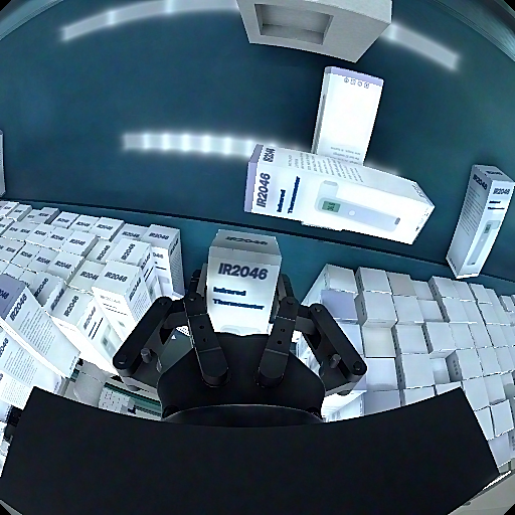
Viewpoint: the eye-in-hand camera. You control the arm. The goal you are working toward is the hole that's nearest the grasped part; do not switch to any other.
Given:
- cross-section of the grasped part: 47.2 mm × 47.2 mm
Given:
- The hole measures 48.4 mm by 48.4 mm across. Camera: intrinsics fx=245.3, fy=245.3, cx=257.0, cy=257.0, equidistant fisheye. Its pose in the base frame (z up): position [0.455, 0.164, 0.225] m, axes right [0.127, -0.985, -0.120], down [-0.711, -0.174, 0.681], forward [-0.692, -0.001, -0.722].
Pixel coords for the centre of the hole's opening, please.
(292, 25)

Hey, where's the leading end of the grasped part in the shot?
(246, 240)

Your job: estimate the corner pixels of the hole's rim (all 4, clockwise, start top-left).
(254, 3), (334, 15), (322, 45), (260, 35)

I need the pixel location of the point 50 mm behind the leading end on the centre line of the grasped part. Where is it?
(238, 299)

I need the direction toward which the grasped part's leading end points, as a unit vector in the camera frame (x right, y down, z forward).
[0.15, -0.93, -0.34]

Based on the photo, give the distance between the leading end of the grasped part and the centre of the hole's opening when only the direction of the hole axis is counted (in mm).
163.2 mm

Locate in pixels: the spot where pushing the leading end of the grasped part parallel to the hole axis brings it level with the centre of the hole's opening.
(284, 23)

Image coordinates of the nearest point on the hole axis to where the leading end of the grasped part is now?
(254, 241)

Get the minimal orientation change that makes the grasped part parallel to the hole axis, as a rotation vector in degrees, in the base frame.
[0, -4, -1]

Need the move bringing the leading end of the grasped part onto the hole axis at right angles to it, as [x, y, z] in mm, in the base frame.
[-0.2, -5.7, -0.6]

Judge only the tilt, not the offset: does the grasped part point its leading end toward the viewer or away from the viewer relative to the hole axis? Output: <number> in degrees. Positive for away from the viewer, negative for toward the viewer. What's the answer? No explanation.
4

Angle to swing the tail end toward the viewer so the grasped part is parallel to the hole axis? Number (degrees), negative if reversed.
-4

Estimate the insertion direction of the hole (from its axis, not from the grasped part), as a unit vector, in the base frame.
[0.94, 0.00, -0.34]

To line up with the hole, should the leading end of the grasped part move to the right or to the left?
right

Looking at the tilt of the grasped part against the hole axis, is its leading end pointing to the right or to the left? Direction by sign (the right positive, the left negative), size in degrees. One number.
-1

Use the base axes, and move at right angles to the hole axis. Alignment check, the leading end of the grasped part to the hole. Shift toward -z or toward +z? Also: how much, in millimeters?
-z, 0.6 mm

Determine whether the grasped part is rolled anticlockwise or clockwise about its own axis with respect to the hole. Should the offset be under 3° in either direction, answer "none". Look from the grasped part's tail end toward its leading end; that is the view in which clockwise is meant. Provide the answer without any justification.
clockwise

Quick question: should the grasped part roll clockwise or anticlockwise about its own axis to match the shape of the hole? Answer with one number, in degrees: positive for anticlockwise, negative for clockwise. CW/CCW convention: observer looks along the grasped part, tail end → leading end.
5
